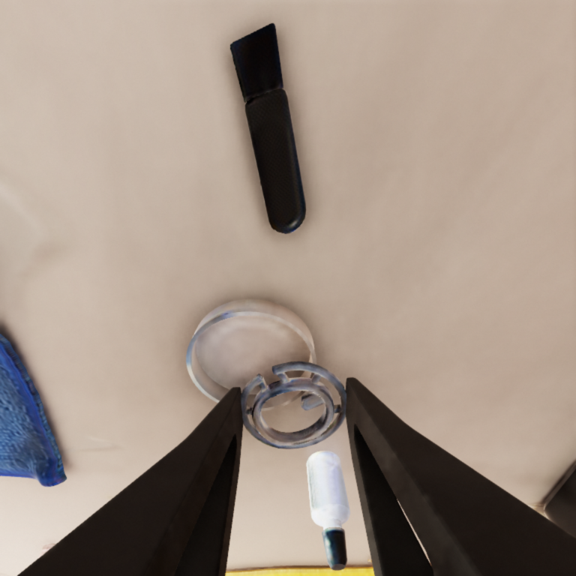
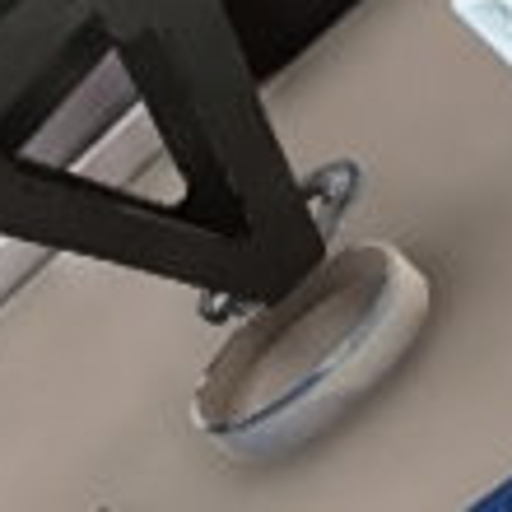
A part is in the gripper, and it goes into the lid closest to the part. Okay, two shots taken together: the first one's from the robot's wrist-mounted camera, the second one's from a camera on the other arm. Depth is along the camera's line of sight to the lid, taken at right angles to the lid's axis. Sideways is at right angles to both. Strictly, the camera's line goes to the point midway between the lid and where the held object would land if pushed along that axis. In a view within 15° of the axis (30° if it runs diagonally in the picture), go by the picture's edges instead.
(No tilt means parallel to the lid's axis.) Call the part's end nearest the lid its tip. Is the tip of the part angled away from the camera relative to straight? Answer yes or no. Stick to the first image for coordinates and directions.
yes
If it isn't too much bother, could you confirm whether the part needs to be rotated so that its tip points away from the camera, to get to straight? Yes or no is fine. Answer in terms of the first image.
No
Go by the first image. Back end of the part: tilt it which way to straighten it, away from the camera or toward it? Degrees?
Away from the camera, 4°
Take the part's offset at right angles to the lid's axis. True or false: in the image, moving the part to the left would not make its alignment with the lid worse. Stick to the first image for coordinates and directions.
True
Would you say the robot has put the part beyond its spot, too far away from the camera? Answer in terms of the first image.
Yes
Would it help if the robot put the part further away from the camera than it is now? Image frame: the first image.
No
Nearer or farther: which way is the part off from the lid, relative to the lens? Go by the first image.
Farther
